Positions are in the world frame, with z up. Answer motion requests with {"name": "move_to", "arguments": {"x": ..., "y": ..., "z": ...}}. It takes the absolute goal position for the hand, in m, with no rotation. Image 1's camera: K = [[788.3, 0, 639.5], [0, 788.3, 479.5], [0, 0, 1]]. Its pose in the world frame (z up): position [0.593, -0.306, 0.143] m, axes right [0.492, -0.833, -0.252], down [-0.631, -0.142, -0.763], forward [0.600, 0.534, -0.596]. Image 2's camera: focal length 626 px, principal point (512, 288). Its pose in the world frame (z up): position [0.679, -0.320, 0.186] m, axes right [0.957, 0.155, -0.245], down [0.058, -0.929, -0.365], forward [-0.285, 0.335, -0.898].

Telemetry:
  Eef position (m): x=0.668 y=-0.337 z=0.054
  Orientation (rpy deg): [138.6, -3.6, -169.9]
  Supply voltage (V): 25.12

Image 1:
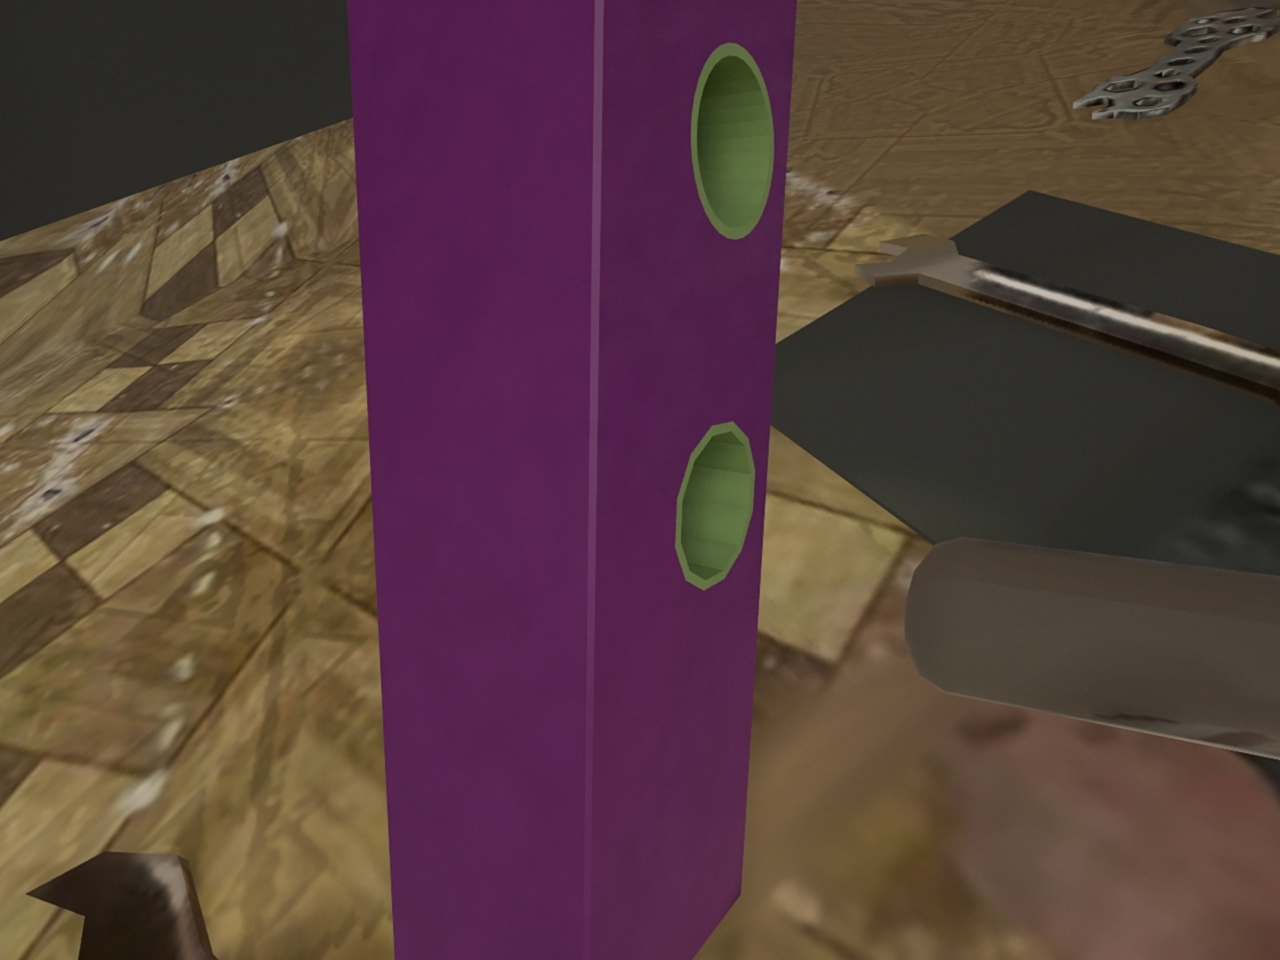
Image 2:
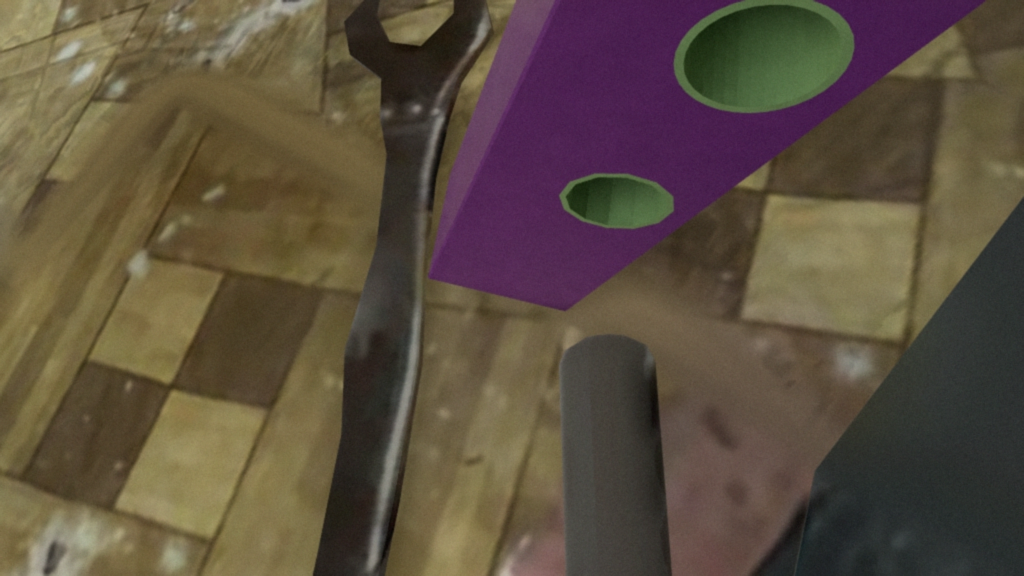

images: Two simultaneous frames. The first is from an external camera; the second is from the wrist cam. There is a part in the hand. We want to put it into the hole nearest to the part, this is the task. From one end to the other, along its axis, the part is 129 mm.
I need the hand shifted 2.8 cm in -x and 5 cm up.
{"name": "move_to", "arguments": {"x": 0.640, "y": -0.337, "z": 0.104}}

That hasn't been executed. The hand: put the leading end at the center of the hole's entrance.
{"name": "move_to", "arguments": {"x": 0.669, "y": -0.312, "z": 0.065}}
